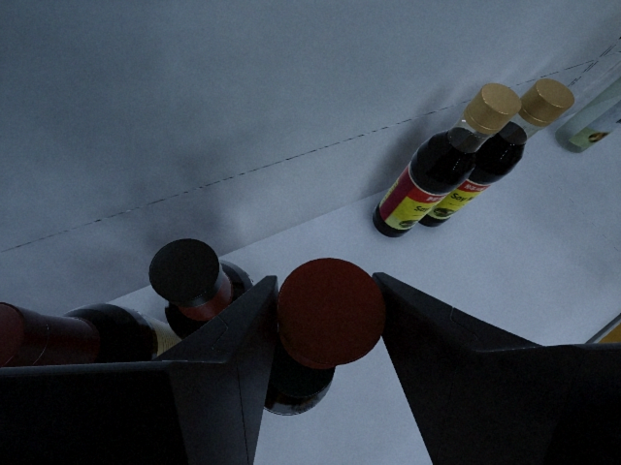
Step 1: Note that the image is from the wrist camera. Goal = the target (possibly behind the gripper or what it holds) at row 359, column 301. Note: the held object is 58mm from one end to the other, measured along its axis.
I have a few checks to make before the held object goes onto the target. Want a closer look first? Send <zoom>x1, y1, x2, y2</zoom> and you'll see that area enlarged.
<zoom>200, 220, 410, 430</zoom>
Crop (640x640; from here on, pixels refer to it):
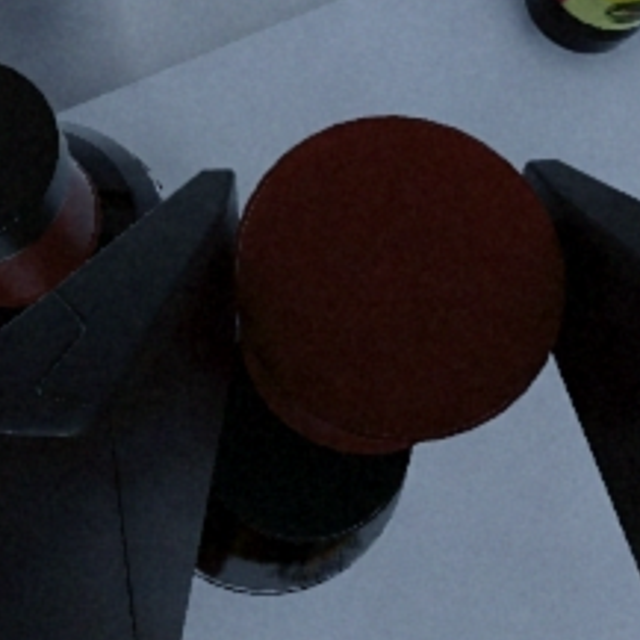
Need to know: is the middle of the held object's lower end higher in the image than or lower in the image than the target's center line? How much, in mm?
15 mm higher
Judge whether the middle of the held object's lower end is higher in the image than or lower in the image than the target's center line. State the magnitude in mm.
15 mm higher
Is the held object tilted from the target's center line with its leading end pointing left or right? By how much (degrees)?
6 deg right
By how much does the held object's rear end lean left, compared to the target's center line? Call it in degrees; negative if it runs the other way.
6
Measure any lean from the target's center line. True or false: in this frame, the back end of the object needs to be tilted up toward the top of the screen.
True
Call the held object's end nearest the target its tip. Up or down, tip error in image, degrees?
Up 2°
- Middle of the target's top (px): (307, 426)
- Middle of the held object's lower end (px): (364, 323)
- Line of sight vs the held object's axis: 6 deg
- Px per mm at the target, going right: 6.5
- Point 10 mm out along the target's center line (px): (315, 424)
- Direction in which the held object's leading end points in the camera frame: [-0.04, 0.38, 0.92]
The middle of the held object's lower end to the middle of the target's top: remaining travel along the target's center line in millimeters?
Unclear from nearly end-on: roughly 1 to 17 mm. A side view would settle it.
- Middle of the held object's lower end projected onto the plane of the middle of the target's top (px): (358, 327)
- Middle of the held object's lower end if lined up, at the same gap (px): (311, 425)
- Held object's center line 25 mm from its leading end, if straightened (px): (396, 298)
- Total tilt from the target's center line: 6 deg
